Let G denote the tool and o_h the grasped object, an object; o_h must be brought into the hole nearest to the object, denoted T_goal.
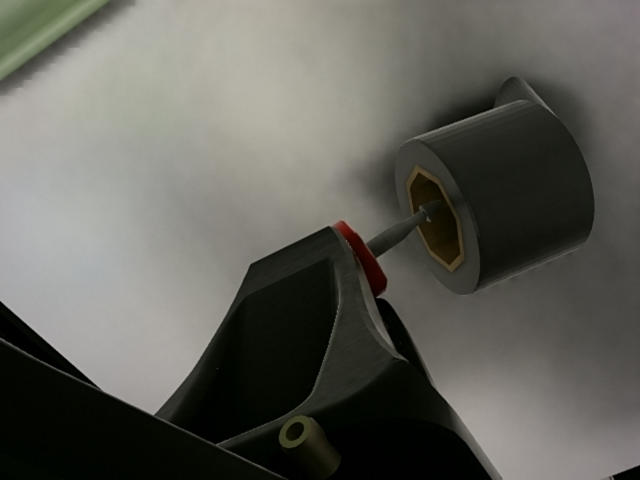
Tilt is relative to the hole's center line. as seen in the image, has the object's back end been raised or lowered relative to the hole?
it's been lowered.
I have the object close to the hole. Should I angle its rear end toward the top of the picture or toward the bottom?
Top
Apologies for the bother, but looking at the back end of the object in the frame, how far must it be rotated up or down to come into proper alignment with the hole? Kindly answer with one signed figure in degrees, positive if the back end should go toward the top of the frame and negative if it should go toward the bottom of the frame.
+13°
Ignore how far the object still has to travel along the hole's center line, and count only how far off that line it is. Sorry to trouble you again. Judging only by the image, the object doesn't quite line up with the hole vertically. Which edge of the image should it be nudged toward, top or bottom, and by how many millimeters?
Bottom, 2.7 mm
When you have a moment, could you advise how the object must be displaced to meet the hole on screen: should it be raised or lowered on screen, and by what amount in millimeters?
Lowered, 2.7 mm
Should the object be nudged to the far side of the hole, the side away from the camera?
Yes
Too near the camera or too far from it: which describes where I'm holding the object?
Too near the camera.
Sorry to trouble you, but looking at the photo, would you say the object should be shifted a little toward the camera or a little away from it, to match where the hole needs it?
away
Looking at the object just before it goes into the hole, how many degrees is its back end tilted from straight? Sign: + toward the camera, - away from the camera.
-10°
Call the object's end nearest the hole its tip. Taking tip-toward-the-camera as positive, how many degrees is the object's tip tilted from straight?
10 degrees
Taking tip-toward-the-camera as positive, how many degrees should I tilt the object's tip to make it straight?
-10 degrees
